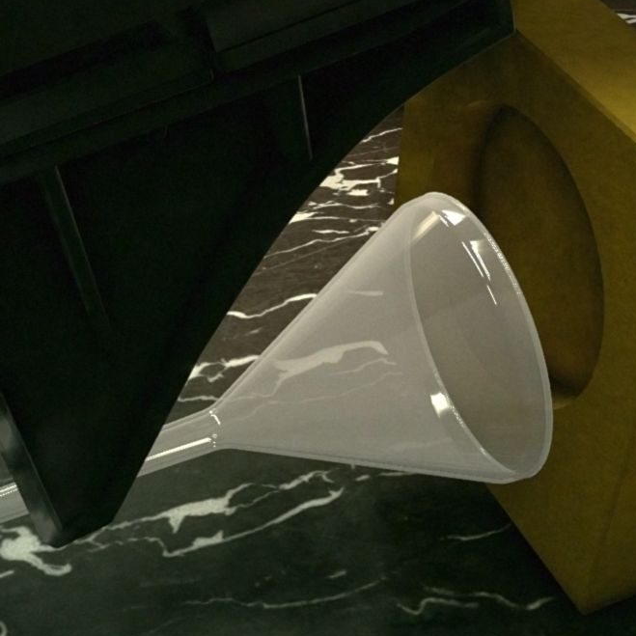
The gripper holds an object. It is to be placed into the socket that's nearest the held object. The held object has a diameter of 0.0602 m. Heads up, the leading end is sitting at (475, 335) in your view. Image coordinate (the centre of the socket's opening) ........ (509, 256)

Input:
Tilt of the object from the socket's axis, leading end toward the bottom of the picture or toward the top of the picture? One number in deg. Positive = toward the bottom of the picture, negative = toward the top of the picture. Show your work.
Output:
Leading end at (475, 335)
50 mm back along its center line: (243, 418)
If it were straight, that would be at (245, 401)
The difference has a component of 16.4 px toward the bottom of the picture
At about 5.32 px/mm, that's 16.4 / 5.32 = 3.1 mm
Its tail end leans asin(3.1 / 50) = 4° that way, so its leading end points toward the top of the picture
So: -4
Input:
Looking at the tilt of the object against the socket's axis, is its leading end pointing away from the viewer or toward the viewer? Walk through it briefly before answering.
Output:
If it were straight, the object would be seen about 63° from end-on
It's seen about 69° from end-on
Its tail end leans 69 - 63 = 6° away from the viewer, so its leading end points toward the viewer
So: Toward
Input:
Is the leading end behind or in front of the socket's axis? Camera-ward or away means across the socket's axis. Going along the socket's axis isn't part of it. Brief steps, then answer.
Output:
Leading end at (475, 335), socket at (509, 256)
Gap along the axis ≈ 5.0 mm
Pushed straight in, it lands at (496, 329)
Its miss has a component of 32.1 px away from the viewer
Scale that way ≈ 2.45 px/mm
Offset = 32.1 / 2.45 = 13.1 mm
So: Behind
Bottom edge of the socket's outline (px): (552, 409)
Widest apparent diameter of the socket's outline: 317 px
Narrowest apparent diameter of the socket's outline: 159 px
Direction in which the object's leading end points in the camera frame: [0.90, -0.30, 0.31]
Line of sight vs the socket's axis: 60°
